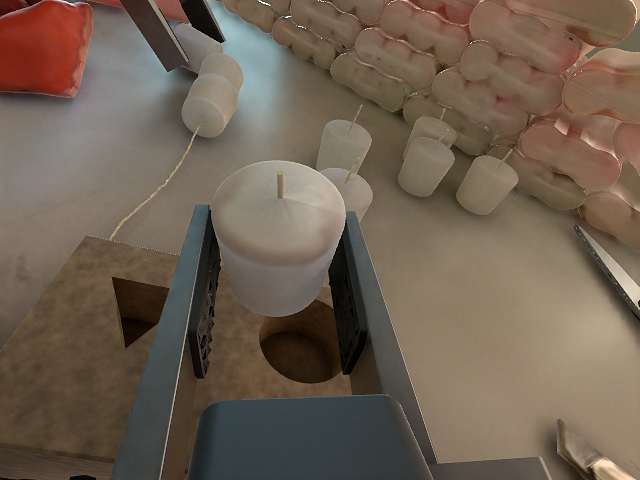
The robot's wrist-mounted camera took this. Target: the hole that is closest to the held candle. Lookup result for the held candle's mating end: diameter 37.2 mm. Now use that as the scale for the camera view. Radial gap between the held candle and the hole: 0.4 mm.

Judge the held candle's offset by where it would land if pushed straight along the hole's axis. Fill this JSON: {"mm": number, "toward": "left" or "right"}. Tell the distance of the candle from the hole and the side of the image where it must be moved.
{"mm": 18, "toward": "right"}
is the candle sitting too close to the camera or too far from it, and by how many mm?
too far from the camera, 4 mm
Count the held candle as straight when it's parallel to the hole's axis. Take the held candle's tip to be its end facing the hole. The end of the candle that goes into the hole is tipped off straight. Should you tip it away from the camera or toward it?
toward
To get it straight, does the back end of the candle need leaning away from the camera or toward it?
Away from the camera
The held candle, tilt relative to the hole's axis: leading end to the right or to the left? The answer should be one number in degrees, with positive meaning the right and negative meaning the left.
5.7
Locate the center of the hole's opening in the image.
x=306, y=336
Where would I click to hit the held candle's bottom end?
x=276, y=276
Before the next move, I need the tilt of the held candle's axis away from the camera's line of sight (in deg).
31.3
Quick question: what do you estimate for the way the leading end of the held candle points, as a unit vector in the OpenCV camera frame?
[-0.12, 0.60, 0.79]
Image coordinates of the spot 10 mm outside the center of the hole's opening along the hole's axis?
x=312, y=323
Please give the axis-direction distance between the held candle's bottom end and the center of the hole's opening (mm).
24
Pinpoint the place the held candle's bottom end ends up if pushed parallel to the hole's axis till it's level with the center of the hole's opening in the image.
x=266, y=312
